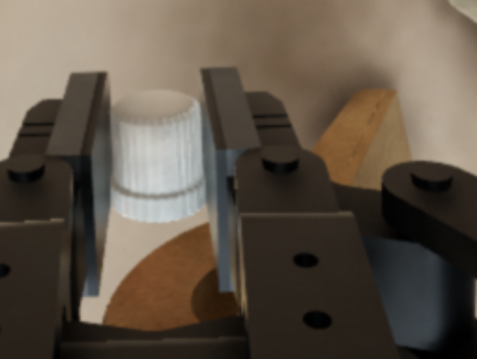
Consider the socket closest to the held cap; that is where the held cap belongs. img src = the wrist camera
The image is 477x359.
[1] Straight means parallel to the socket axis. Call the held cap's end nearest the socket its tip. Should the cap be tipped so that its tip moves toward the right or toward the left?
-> Its tip should move toward the right.

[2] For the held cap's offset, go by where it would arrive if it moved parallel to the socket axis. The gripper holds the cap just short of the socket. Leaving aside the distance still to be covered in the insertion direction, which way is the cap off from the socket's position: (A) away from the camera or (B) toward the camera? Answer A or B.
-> A

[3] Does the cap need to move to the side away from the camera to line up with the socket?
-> No

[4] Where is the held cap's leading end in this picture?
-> [159, 199]

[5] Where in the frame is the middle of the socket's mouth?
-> [251, 290]

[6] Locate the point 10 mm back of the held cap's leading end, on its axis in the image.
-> [157, 146]

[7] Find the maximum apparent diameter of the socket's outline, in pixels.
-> 125

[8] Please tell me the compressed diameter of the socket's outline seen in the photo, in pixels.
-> 76

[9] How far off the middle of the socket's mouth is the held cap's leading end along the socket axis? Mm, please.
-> 17.5 mm

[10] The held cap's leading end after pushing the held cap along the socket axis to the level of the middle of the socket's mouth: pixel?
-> [182, 286]
